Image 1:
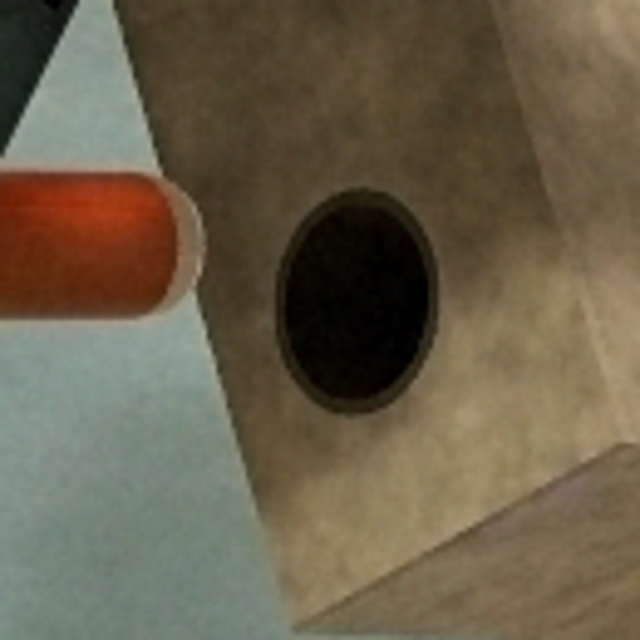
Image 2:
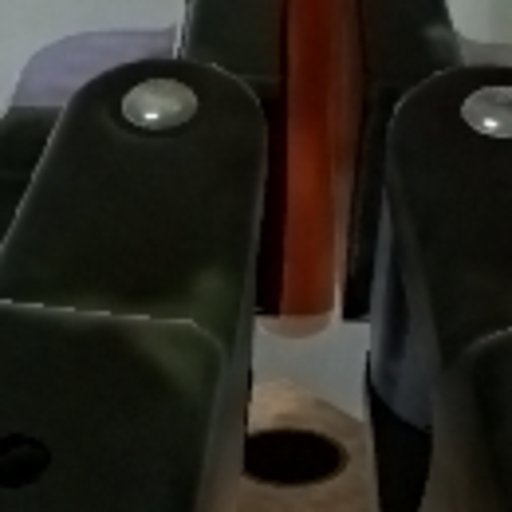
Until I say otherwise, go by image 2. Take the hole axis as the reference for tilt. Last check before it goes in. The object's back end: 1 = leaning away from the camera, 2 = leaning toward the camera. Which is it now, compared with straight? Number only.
1
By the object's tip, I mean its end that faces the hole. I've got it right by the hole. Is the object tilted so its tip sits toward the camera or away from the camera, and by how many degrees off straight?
Tip toward the camera, 4.0°
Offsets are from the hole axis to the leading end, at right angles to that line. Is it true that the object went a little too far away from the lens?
No
